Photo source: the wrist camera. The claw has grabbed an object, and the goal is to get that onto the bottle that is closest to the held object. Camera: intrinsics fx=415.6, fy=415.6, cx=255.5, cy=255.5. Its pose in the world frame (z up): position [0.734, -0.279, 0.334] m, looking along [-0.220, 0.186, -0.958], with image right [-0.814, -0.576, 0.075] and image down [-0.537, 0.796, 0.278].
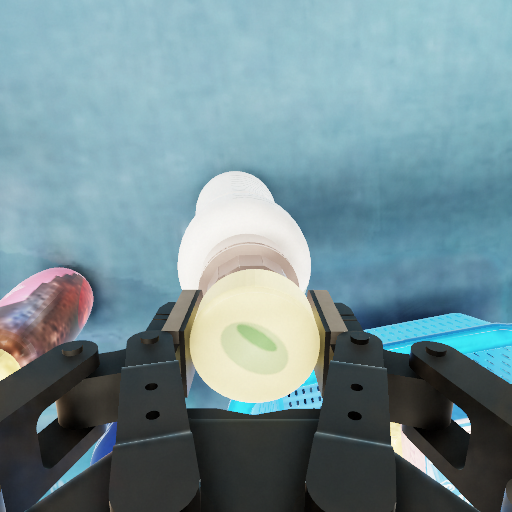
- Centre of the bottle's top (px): (251, 308)
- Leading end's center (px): (254, 322)
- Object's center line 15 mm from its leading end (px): (254, 344)
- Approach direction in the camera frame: [-0.08, -0.28, 0.96]
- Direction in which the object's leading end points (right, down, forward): [0.00, -0.29, 0.96]
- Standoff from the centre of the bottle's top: 13 mm
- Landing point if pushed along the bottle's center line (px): (252, 308)
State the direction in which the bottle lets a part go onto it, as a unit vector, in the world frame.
[0.00, 0.00, -1.00]
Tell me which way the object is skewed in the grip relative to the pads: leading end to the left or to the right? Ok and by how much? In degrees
0 degrees
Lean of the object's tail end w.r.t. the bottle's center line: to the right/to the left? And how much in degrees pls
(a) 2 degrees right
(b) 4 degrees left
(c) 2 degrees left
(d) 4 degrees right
b
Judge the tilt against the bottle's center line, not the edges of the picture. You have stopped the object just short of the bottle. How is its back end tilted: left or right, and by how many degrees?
Left, 4°
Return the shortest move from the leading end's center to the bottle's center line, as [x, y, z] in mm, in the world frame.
[0.1, 0.2, 0.0]
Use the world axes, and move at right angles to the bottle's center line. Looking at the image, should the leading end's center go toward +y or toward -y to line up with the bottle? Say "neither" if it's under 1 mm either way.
neither
